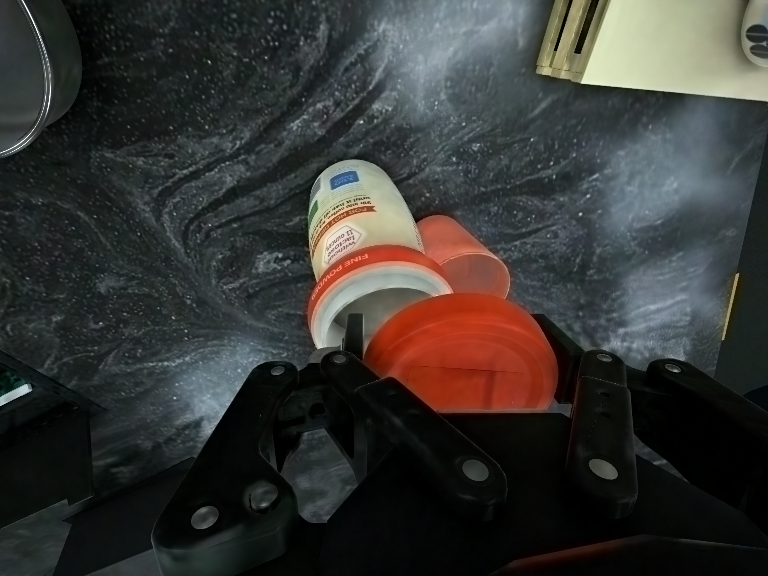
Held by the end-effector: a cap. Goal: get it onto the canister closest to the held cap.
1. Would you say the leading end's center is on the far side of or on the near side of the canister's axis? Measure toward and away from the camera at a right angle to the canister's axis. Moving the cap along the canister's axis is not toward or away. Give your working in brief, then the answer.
Leading end at (453, 370), canister at (390, 339)
Gap along the axis ≈ 30.6 mm
Pushed straight on, it lands at (432, 320)
Its miss has a component of 4.2 px to the near side
Scale that way ≈ 1.5 px/mm
Offset = 4.2 / 1.5 = 2.8 mm
So: near side
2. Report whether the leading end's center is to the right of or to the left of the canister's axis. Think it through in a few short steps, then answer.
Leading end at (453, 370), canister at (390, 339)
Gap along the axis ≈ 30.6 mm
Pushed straight on, it lands at (432, 320)
Its miss has a component of 46.1 px right
Scale that way ≈ 2.11 px/mm
Offset = 46.1 / 2.11 = 21.8 mm
So: right
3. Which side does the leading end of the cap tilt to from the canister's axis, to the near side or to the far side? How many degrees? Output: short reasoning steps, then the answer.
If it were straight, the cap would be seen about 53° from end-on
It's seen about 45° from end-on
Its tail end leans 53 - 45 = 8° to the near side, so its leading end points to the far side
So: far side, 8°
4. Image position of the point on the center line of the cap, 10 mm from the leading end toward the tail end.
(458, 388)
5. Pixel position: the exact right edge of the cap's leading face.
(547, 347)
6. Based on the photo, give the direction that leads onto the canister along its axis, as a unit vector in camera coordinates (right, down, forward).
[-0.17, -0.58, 0.79]
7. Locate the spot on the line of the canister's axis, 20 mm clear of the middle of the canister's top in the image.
(398, 371)
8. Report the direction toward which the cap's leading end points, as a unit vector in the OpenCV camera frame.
[-0.03, -0.52, 0.86]
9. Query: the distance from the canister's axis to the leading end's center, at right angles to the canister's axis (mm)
22.0 mm
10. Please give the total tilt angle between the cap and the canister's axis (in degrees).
10°
